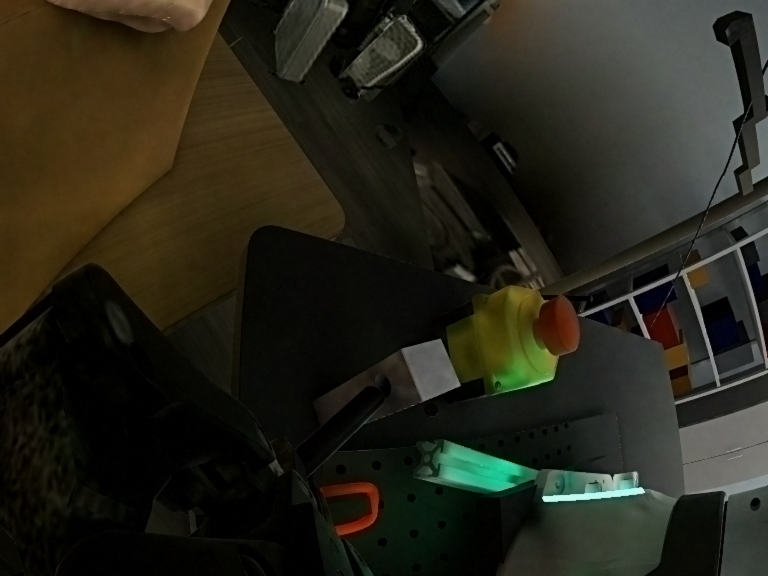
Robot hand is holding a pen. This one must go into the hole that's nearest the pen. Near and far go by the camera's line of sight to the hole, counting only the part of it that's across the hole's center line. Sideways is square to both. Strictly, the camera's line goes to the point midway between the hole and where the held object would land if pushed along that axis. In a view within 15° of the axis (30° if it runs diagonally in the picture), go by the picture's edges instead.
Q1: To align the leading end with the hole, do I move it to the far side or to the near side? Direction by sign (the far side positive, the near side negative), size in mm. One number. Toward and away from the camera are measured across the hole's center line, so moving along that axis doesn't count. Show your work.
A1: Leading end at (376, 393), hole at (382, 386)
Gap along the axis ≈ 5.1 mm
Pushed straight in, it lands at (384, 391)
Its miss has a component of 0.4 px to the near side
Scale that way ≈ 1.35 px/mm
Offset = 0.4 / 1.35 = 0.3 mm
Answer: 0.3
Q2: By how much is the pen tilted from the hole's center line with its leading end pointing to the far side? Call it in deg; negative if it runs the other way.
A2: 4
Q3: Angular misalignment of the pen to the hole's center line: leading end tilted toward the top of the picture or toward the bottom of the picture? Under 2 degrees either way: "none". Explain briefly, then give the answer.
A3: Leading end at (376, 393)
30 mm back along its center line: (332, 434)
If it were straight, that would be at (318, 411)
The difference has a component of 26.2 px toward the bottom of the picture
At about 2.48 px/mm, that's 26.2 / 2.48 = 10.6 mm
Its tail end leans asin(10.6 / 30) = 21° that way, so its leading end points toward the top of the picture
Answer: Up
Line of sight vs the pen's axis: 53 degrees
